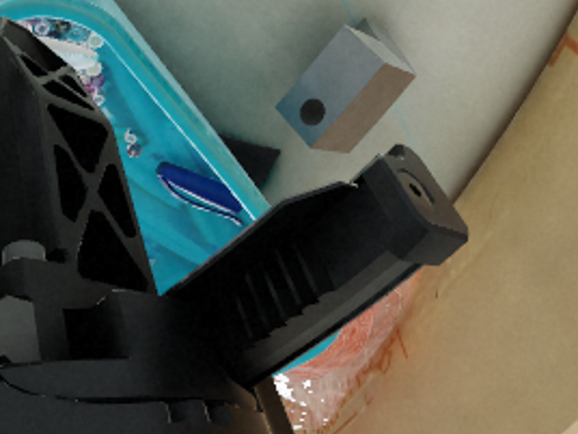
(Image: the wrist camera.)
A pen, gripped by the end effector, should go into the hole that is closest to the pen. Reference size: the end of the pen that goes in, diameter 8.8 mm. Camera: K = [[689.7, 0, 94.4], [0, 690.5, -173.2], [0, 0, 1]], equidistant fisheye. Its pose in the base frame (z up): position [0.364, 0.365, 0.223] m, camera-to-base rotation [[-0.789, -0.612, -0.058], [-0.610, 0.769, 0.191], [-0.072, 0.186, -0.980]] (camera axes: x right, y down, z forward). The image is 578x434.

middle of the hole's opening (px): (312, 112)
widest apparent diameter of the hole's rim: 28 px
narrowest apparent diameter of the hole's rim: 24 px
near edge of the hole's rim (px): (324, 114)
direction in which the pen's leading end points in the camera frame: [0.63, 0.29, 0.72]
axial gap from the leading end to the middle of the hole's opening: 99.7 mm
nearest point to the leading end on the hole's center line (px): (117, 63)
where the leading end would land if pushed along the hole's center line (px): (292, 108)
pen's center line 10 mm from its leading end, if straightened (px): (65, 50)

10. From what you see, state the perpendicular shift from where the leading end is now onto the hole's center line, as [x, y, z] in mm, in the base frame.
[-3.6, -5.3, 5.6]

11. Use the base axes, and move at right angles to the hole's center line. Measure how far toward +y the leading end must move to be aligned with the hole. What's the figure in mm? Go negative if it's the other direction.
-5.3

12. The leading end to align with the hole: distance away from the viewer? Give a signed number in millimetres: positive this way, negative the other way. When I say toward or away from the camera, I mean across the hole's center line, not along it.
-8.5

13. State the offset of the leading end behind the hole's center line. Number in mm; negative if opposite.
8.5

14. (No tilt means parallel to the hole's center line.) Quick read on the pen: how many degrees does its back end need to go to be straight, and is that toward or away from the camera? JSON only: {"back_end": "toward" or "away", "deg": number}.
{"back_end": "away", "deg": 9}

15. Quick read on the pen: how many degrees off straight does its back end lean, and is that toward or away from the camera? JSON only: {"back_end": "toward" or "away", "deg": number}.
{"back_end": "toward", "deg": 9}

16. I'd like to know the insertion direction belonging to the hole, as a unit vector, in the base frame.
[-0.85, 0.00, -0.53]

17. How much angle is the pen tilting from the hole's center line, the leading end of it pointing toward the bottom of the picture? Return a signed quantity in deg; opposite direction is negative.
-8

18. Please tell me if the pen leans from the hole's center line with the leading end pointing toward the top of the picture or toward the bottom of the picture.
up
